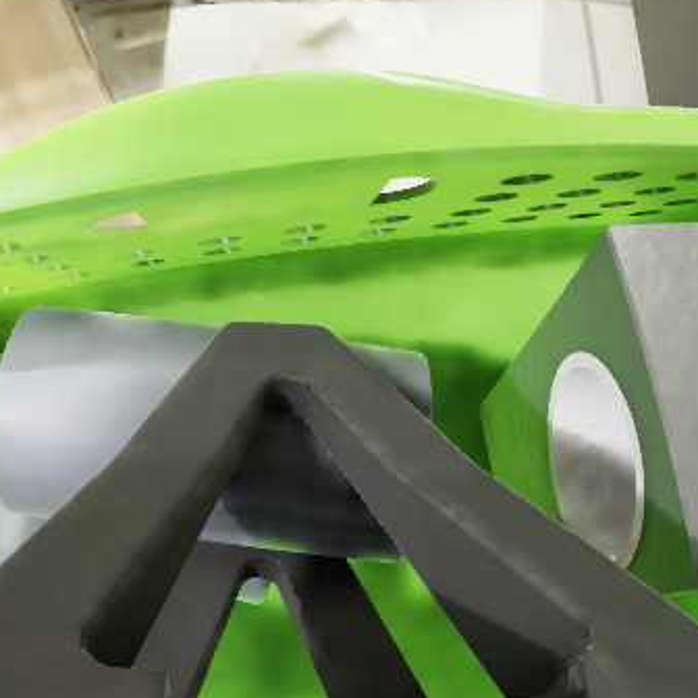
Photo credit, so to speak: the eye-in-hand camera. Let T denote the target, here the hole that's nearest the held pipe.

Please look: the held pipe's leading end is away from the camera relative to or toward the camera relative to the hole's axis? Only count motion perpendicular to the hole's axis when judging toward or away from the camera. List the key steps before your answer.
Leading end at (405,458), hole at (590,465)
Gap along the axis ≈ 30.9 mm
Pushed straight in, it lands at (598,430)
Its miss has a component of 13.7 px toward the camera
Scale that way ≈ 2.57 px/mm
Offset = 13.7 / 2.57 = 5.3 mm
Final answer: toward
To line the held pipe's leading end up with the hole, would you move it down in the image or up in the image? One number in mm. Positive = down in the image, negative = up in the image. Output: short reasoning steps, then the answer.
Leading end at (405,458), hole at (590,465)
Gap along the axis ≈ 30.9 mm
Pushed straight in, it lands at (598,430)
Its miss has a component of 33.8 px up in the image
Scale that way ≈ 6.39 px/mm
Offset = 33.8 / 6.39 = 5.3 mm
Final answer: 5.3
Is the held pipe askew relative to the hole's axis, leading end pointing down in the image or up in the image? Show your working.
Leading end at (405,458)
50 mm back along its center line: (64,414)
If it were straight, that would be at (66,506)
The difference has a component of 90.5 px up in the image
At about 6.83 px/mm, that's 90.5 / 6.83 = 13.3 mm
Its back end leans asin(13.3 / 50) = 15° that way, so its leading end points down in the image
Final answer: down
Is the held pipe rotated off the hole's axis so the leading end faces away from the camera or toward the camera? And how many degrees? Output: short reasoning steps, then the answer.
If it were straight, the held pipe would be seen about 80° from end-on
It's seen about 79° from end-on
Its back end leans 80 - 79 = 1° toward the camera, so its leading end points away from the camera
Final answer: away, 1°
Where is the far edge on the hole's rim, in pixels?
(555,469)
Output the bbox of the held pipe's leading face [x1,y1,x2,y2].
[383, 353, 433, 562]
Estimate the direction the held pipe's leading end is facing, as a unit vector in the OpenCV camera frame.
[0.99, 0.13, 0.03]
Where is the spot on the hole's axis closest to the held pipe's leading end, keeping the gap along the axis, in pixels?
(404,494)
